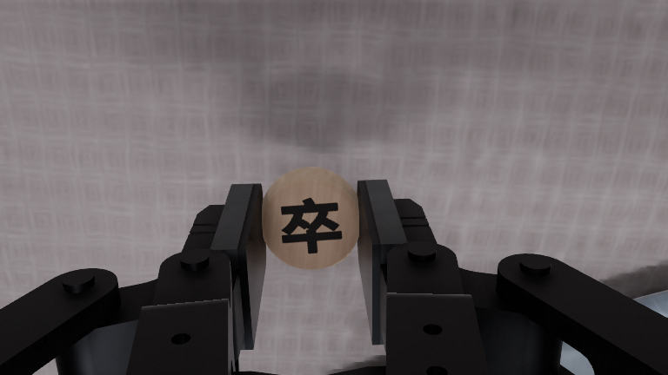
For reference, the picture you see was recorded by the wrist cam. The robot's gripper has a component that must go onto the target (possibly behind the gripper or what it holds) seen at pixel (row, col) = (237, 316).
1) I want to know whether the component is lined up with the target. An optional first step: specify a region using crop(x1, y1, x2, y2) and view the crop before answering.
crop(130, 0, 500, 370)
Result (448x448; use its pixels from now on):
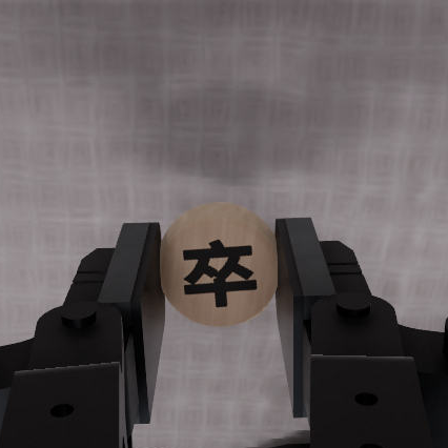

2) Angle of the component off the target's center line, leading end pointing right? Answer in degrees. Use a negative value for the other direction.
-1

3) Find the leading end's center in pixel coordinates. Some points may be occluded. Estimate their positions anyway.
(219, 254)

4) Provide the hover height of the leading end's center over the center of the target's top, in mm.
18.9 mm

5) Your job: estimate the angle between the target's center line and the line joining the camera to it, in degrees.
32°

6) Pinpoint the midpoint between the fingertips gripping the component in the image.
(219, 280)

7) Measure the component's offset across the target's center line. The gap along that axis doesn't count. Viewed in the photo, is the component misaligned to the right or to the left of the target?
Left

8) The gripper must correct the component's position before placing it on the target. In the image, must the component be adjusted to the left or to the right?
To the right

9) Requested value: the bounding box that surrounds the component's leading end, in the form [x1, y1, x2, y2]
[161, 199, 276, 307]

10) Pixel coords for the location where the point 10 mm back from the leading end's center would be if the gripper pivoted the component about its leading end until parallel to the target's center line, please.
(218, 280)

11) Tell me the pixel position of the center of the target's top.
(226, 287)

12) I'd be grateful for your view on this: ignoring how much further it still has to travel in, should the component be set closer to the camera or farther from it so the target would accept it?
farther

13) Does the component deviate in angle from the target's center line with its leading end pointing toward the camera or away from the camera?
away

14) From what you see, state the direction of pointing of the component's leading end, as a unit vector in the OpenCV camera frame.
[-0.03, -0.31, 0.95]

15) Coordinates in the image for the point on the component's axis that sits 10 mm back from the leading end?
(219, 272)

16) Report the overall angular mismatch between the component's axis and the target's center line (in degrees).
10°
